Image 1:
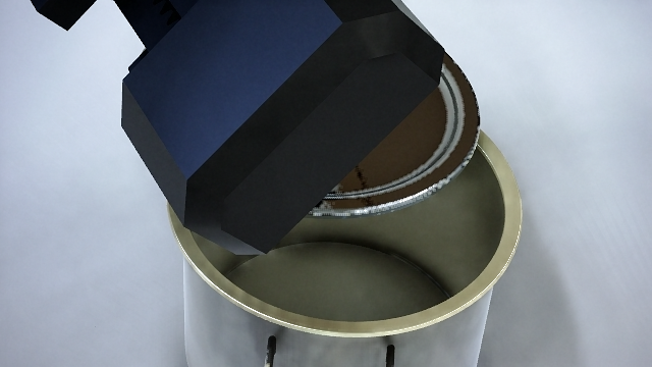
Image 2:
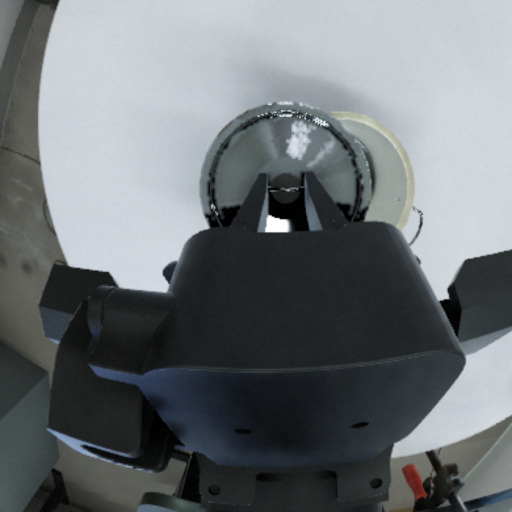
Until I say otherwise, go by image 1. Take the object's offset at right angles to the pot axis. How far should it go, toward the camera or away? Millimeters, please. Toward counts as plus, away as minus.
+31 mm

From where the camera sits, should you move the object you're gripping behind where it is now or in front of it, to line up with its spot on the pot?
In front

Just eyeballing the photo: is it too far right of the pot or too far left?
It's too far left.

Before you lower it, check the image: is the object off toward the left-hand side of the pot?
Yes

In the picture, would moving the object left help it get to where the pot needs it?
No

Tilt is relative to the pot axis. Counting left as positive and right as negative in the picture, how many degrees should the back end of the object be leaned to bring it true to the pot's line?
4°

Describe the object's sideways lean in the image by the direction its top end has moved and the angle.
Right, 4°

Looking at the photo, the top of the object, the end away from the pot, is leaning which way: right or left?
right

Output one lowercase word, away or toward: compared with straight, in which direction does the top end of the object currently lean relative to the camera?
away
